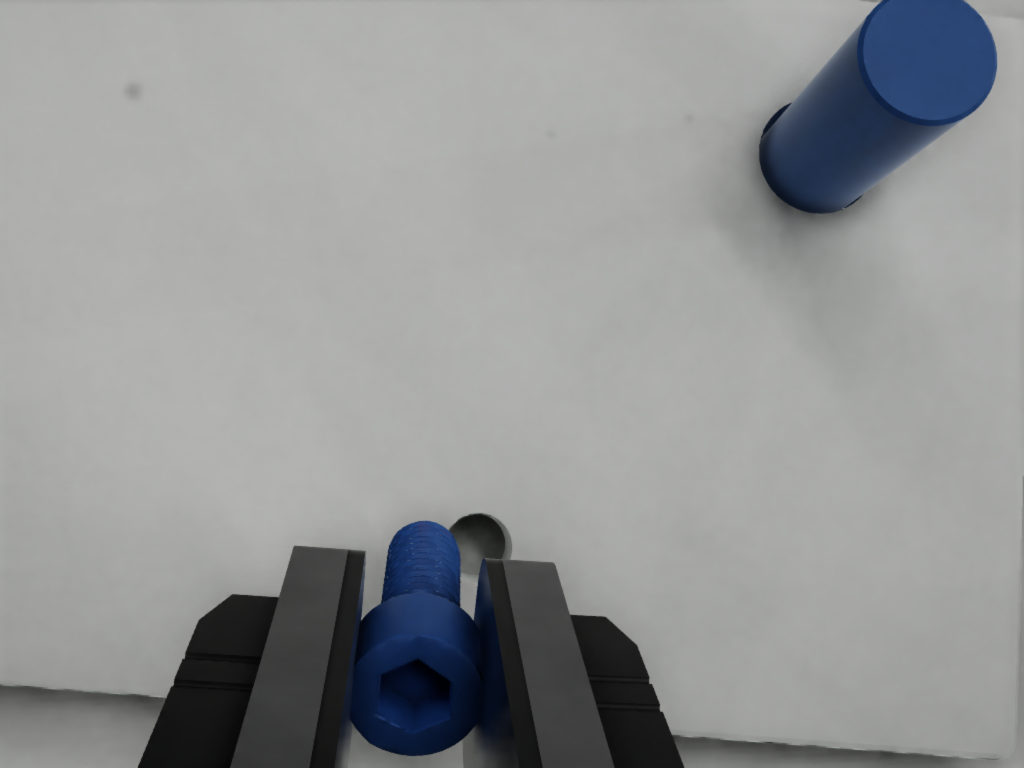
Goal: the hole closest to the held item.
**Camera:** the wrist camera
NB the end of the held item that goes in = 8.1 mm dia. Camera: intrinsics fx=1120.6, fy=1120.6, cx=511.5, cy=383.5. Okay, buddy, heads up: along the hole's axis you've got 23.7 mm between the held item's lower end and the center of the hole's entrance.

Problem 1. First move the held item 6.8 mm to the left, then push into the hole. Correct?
Not yet. That move goes the wrong way. Tilt the held item's rear end 25 degrees toward the top of the picture, pivoting on its leading end. Shift the held item 6.8 mm to the right. Then guide it straight in.
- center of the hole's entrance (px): (477,547)
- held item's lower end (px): (424,553)
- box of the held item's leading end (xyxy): [387, 520, 460, 586]
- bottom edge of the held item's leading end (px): (424,586)
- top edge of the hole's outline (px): (477,513)
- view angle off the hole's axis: 3 degrees
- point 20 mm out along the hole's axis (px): (483,553)
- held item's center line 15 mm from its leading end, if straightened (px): (422,559)
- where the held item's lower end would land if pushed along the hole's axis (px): (426,546)
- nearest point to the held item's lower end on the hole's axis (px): (484,554)
